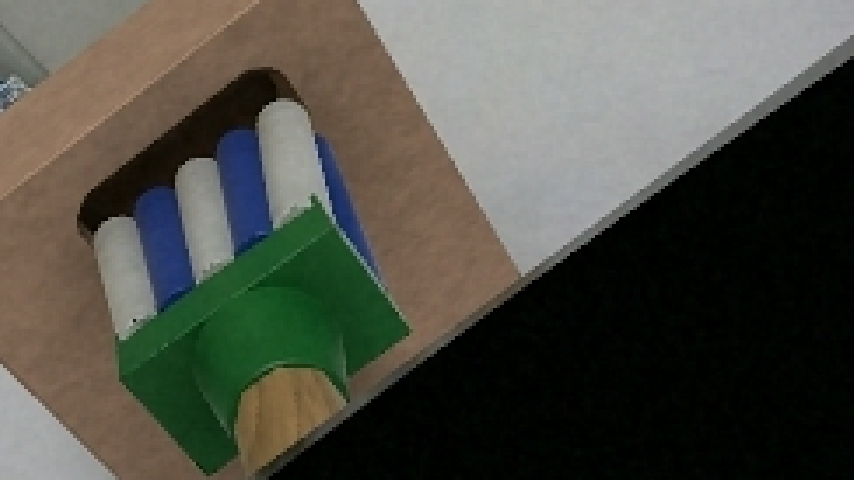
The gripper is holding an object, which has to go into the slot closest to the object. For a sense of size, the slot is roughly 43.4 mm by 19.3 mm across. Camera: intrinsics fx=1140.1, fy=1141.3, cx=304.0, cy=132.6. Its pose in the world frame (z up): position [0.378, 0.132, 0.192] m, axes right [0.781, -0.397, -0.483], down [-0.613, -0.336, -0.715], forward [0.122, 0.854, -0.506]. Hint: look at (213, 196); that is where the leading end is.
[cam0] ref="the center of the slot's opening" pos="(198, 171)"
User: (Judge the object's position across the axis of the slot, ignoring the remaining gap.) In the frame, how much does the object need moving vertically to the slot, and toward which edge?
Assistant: 2.5 mm, toward the top edge
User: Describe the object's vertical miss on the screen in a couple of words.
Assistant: Too far down
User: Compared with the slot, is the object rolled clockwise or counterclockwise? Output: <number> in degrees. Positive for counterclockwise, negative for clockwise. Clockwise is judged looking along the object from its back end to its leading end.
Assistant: 1
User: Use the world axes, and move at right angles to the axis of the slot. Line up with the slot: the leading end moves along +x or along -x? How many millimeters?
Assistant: +x, 0.6 mm
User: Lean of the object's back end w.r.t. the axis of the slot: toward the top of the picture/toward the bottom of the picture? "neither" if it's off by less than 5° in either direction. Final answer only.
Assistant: neither
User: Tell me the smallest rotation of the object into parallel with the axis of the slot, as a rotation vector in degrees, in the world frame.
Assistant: [8, 0, 9]
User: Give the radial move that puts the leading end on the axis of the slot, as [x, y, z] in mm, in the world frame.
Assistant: [0.6, 0.0, 2.5]
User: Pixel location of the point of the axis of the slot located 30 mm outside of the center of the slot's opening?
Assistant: (262, 246)
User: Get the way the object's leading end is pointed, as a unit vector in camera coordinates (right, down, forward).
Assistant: [-0.20, -0.32, 0.93]
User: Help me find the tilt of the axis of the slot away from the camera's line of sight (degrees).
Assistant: 29°
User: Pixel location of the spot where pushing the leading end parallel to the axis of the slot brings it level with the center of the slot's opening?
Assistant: (203, 184)
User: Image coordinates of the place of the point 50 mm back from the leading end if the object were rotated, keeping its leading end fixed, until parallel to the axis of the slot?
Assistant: (340, 344)
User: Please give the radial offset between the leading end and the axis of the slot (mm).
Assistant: 2.6 mm
